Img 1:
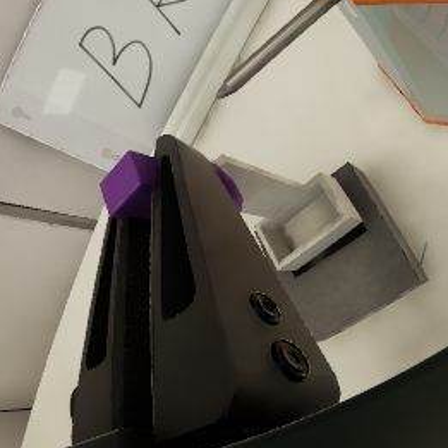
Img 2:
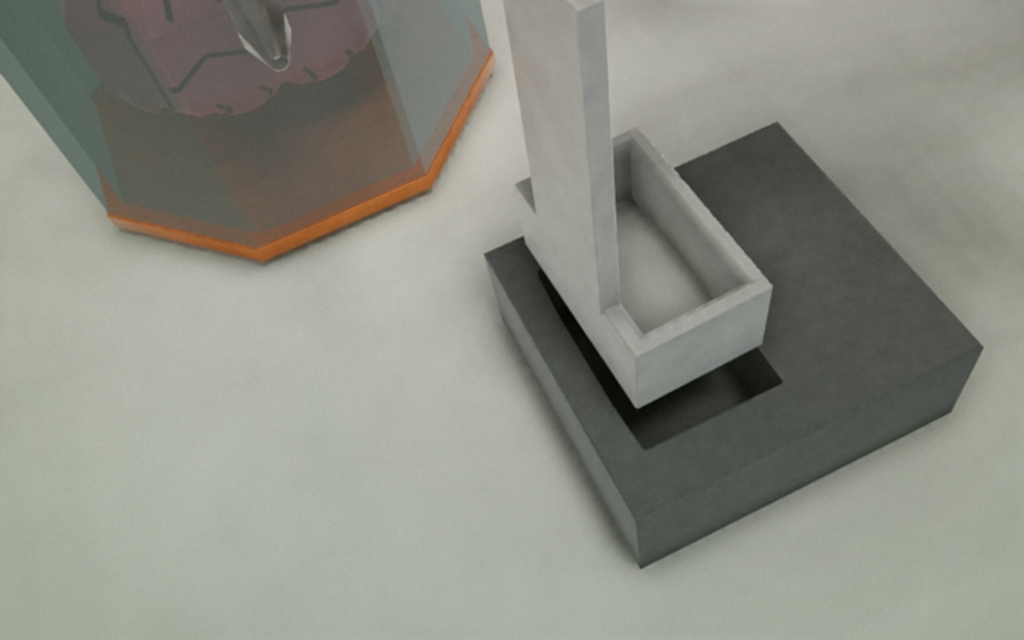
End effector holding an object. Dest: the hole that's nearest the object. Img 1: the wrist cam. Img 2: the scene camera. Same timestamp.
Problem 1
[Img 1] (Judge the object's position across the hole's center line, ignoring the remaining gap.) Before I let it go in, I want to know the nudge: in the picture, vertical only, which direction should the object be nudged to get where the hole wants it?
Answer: Down

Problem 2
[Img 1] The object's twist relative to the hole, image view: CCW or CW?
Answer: CCW

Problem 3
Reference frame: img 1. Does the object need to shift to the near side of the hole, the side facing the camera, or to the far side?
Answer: far

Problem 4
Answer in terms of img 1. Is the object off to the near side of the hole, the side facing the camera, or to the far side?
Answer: near
